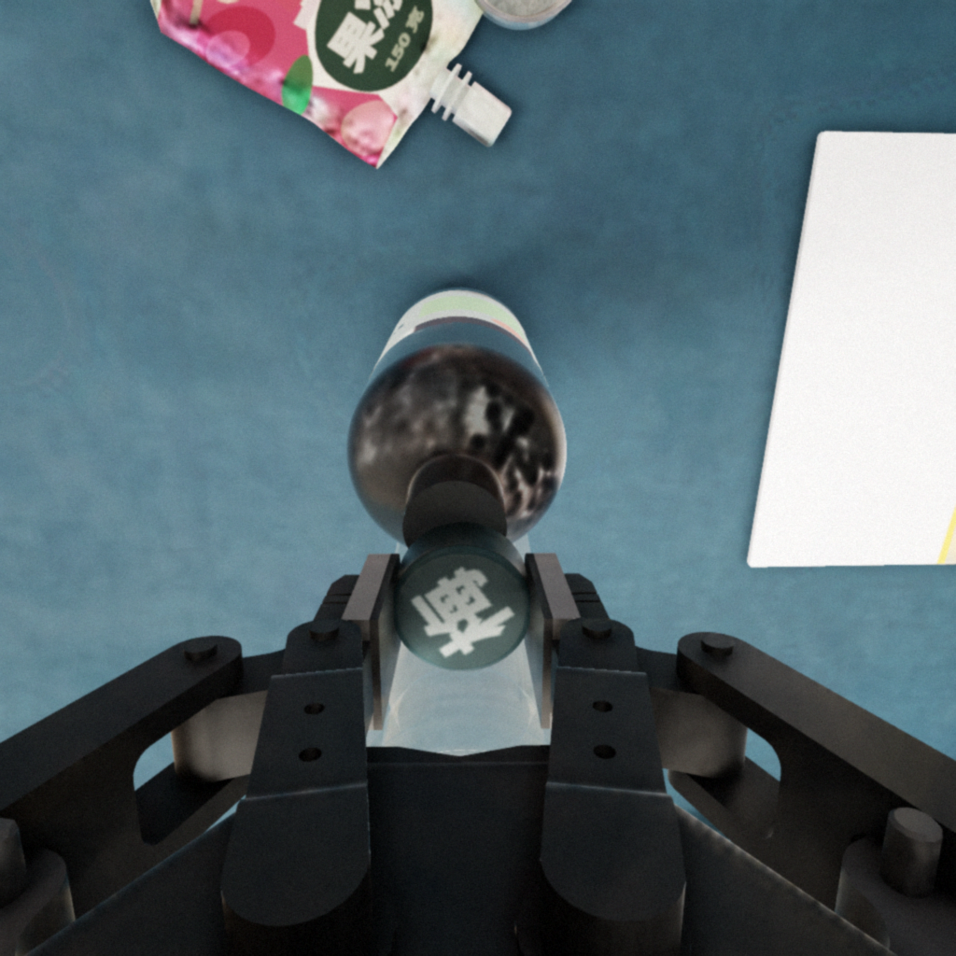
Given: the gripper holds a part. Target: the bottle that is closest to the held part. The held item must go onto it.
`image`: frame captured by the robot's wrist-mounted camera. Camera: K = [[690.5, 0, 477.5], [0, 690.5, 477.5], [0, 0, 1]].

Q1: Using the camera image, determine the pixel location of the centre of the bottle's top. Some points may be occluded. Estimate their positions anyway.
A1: (455, 529)
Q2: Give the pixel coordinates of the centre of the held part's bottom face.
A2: (462, 581)
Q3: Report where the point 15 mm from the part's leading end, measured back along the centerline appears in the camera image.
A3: (462, 613)
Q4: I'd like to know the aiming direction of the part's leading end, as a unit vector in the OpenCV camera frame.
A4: [-0.01, -0.29, 0.96]
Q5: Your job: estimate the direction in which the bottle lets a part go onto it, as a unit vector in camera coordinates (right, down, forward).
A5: [-0.02, -0.38, 0.92]
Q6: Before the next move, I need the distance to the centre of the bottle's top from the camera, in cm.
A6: 15.9 cm
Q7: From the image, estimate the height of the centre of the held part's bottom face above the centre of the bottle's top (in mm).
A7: 4.3 mm
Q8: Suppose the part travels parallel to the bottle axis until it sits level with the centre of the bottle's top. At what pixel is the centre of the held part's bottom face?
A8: (462, 572)
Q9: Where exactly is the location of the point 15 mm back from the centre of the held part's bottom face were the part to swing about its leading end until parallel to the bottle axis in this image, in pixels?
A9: (462, 619)
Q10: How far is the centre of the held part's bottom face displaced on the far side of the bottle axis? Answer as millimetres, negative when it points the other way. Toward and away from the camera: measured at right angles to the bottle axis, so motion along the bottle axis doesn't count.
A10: 11.4
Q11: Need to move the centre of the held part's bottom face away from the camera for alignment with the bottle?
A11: no
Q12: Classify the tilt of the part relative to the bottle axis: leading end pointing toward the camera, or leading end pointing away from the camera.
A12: away
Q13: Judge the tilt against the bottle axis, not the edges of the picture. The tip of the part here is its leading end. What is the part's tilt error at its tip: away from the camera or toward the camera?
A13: The tip is off by 5° away from the camera.
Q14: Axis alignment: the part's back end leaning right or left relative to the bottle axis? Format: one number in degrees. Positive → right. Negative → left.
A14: -1
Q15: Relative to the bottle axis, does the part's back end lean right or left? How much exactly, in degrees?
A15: left, 1°
